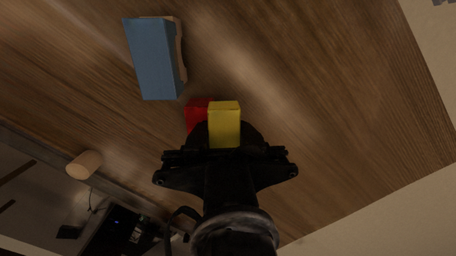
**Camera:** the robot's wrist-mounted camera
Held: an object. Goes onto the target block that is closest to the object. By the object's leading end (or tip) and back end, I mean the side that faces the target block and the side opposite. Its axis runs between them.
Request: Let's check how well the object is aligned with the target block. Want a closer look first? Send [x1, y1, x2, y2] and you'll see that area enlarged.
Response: [130, 40, 270, 180]
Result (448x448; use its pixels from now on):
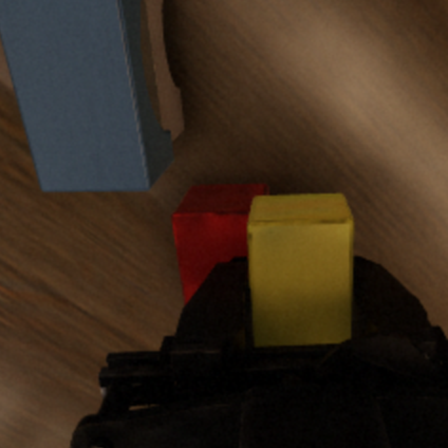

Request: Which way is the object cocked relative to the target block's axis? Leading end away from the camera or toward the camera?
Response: Away

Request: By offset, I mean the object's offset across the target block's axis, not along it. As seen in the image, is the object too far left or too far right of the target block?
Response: Too far right

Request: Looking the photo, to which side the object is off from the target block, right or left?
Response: Right

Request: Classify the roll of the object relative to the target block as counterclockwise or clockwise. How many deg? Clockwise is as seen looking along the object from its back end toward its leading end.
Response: Clockwise, 1°

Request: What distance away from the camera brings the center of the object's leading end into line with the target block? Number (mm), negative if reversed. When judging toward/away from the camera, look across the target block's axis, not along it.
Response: 14

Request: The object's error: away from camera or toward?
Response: Toward the camera.
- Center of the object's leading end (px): [299, 281]
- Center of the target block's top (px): [224, 292]
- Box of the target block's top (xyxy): [168, 210, 272, 363]
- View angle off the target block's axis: 31°
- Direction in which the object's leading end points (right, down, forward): [-0.07, -0.39, 0.92]
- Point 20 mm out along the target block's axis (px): [215, 322]
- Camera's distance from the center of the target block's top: 19.3 cm
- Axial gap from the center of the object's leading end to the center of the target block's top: 7 mm
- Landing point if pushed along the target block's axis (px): [299, 271]
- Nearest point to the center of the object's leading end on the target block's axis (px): [221, 303]
